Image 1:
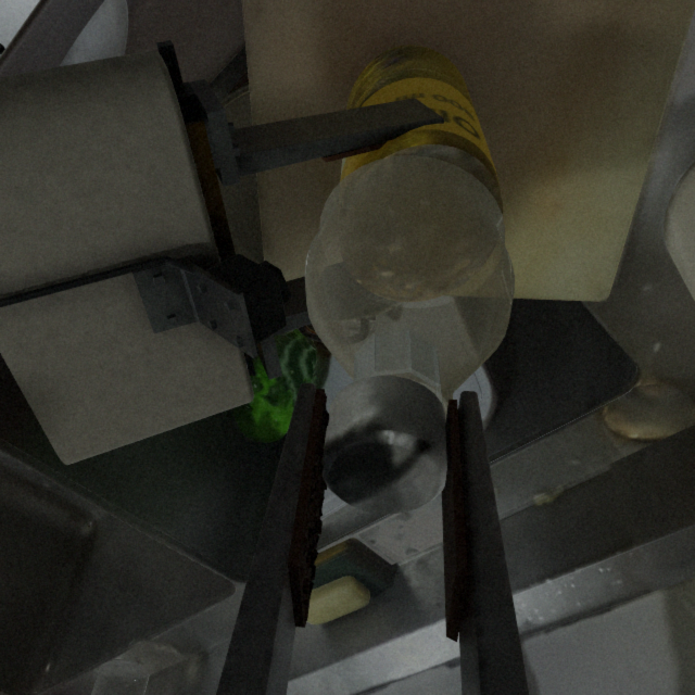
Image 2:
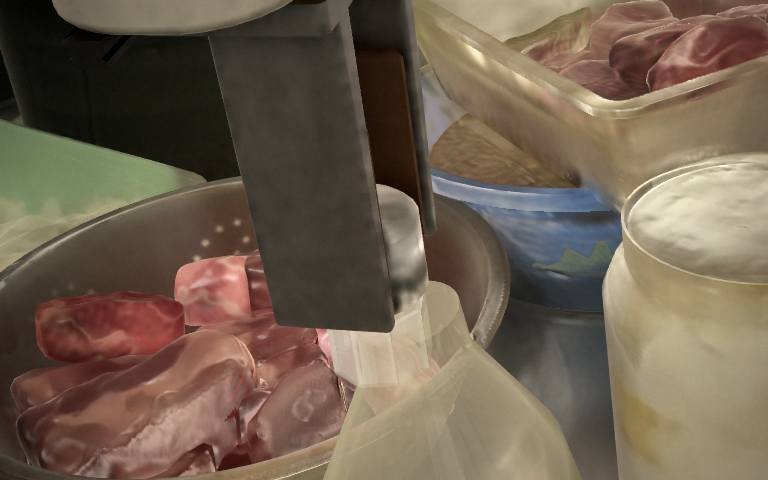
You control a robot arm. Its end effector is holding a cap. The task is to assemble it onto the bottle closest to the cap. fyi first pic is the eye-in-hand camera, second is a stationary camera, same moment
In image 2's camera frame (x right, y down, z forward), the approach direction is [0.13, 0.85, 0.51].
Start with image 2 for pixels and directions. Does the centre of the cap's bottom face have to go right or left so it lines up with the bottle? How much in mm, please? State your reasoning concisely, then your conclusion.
Leading end at [364, 285], bottle at [374, 302]
Gap along the axis ≈ 6.6 mm
Pushed straight on, it lands at [368, 309]
Its miss has a component of 6.7 px left
Scale that way ≈ 4.25 px/mm
Offset = 6.7 / 4.25 = 1.6 mm
Final answer: 1.6 mm right
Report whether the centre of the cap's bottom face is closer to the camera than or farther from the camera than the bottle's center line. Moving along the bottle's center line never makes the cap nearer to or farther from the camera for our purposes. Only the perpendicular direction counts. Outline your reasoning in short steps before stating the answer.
Image 2: leading end at [364, 285], bottle at [374, 302]
Image 1: leading end at [386, 418], bottle at [398, 402]
Let g be the gap along the axis, d the offset away from image 2's camera, and s the offset to the right in image 2
s ≈ -1.6 mm
In image 2 it looks 4.1 mm out along the axis: 0.84 g + 0.54 d = 4.1
In image 1 it looks -3.0 mm across the axis (right is positive): 0.95 d + 0.32 s = -3.0
Solving: g = 6.6 mm, d = -2.6 mm
Final answer: Closer
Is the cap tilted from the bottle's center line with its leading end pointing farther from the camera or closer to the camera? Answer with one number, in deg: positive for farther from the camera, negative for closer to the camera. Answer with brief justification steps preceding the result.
If it were straight, the cap would be seen about 58° from end-on
It's seen about 57° from end-on
Its back end leans 58 - 57 = 1° closer to the camera, so its leading end points farther from the camera
Final answer: 1
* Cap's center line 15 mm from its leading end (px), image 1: [384, 463]
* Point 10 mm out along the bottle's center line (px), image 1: [398, 430]
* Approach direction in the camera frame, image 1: [0.05, -0.64, 0.77]
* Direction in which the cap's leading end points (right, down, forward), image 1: [0.07, -0.64, 0.76]
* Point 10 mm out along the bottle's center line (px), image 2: [368, 266]
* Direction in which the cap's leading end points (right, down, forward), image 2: [0.14, 0.84, 0.53]
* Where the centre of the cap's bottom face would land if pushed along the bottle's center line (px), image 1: [386, 400]
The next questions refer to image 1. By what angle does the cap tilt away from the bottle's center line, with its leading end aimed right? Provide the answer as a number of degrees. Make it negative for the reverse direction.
1
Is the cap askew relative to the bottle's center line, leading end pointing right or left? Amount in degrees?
1° right
